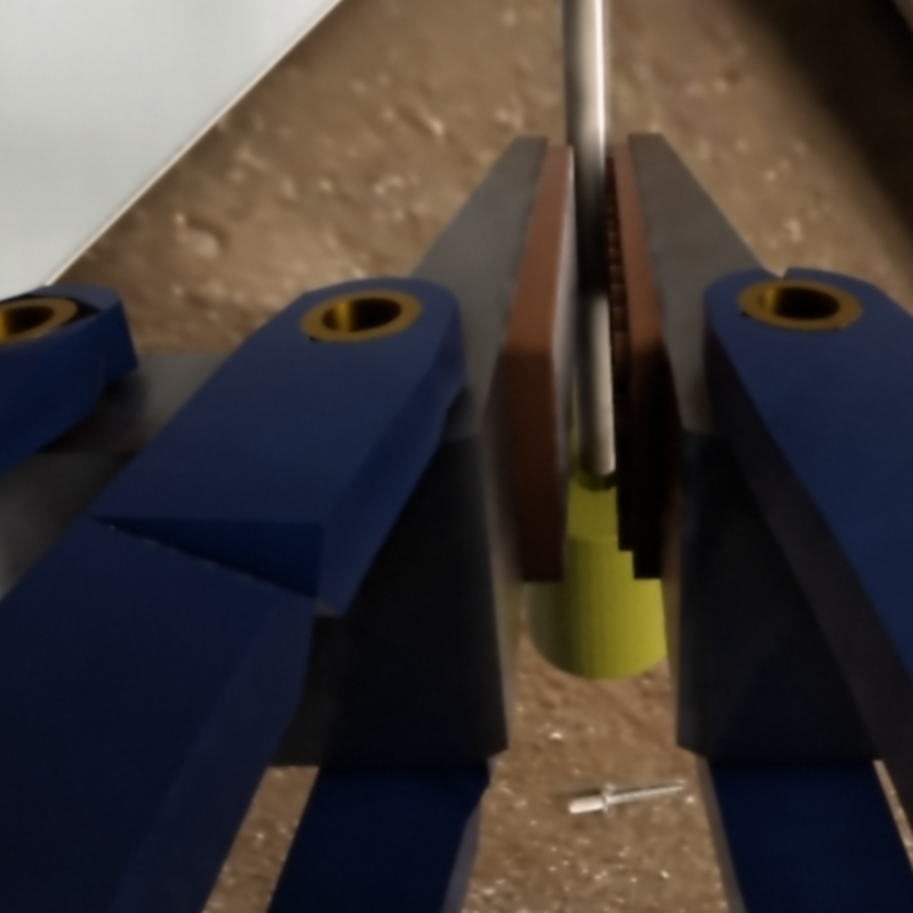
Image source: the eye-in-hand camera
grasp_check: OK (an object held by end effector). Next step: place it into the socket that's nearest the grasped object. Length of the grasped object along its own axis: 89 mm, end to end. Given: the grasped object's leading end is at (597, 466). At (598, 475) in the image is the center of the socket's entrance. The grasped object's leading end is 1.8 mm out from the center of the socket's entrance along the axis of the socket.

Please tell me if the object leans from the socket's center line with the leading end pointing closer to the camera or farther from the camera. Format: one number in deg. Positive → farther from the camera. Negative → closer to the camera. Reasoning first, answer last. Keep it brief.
If it were straight, the object would be seen about 51° from end-on
It's seen about 56° from end-on
Its tail end leans 56 - 51 = 5° farther from the camera, so its leading end points closer to the camera
Final answer: -5

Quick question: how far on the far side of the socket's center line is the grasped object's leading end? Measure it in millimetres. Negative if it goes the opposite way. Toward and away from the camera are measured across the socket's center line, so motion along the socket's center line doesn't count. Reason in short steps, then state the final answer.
Leading end at (597, 466), socket at (598, 475)
Gap along the axis ≈ 1.8 mm
Pushed straight in, it lands at (597, 475)
Its miss has a component of 0.6 px closer to the camera
Scale that way ≈ 4.44 px/mm
Offset = 0.6 / 4.44 = 0.1 mm
Final answer: -0.1

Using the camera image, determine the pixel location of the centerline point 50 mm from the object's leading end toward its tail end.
(587, 128)

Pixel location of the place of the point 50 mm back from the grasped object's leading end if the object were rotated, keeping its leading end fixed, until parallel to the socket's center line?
(585, 135)

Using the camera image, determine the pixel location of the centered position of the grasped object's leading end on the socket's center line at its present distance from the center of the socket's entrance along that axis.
(597, 465)

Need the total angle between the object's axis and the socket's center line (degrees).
5°
